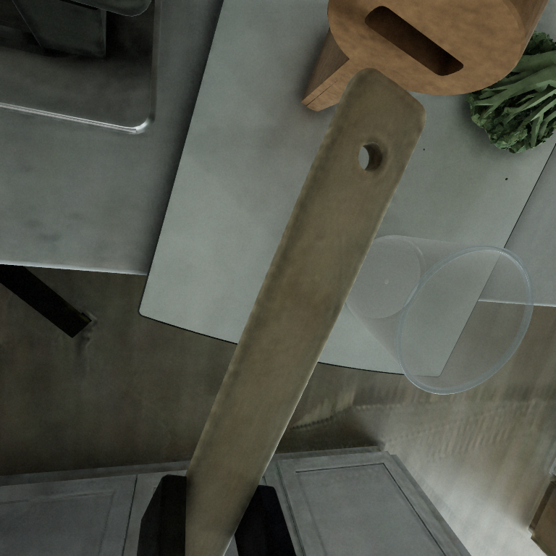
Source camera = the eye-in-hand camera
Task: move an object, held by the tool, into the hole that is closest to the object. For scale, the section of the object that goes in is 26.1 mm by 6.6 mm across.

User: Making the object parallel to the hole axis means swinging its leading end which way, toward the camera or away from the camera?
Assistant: toward
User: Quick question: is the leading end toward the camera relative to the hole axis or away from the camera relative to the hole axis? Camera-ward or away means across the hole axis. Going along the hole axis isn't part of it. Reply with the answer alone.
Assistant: away
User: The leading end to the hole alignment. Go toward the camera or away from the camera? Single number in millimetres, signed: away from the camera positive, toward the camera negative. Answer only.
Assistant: -2
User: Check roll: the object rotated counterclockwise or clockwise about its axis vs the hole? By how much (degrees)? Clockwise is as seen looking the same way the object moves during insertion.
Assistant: clockwise, 3.1 deg
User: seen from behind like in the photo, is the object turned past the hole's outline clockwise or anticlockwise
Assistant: clockwise
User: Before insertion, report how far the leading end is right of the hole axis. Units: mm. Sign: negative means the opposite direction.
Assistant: 0
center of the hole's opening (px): [414, 44]
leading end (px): [395, 87]
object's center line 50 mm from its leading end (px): [320, 255]
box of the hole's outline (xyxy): [360, 2, 467, 78]
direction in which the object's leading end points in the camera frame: [0.39, -0.91, -0.12]
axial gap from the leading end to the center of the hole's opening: 10 mm
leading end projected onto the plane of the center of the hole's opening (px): [412, 48]
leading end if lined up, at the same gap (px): [397, 84]
